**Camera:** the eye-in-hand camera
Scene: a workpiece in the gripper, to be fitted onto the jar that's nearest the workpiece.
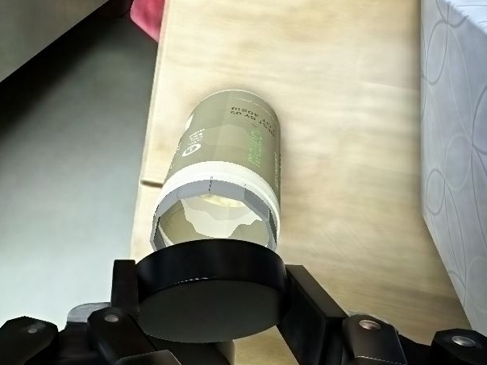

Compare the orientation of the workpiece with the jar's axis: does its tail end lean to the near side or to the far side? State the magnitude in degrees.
far side, 21°
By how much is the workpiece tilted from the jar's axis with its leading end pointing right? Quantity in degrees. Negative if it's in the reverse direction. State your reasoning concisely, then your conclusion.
Leading end at (204, 278)
10 mm back along its center line: (208, 306)
If it were straight, that would be at (201, 298)
The difference has a component of 8.4 px right
At about 3.24 px/mm, that's 8.4 / 3.24 = 2.6 mm
Its tail end leans asin(2.6 / 10) = 15° that way, so its leading end points left
Answer: -15
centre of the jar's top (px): (210, 244)
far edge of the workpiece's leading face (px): (192, 310)
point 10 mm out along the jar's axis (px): (207, 261)
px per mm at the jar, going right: 2.9
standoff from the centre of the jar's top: 18.6 mm
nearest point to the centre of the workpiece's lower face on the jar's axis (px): (204, 277)
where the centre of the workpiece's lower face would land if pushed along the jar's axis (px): (210, 245)
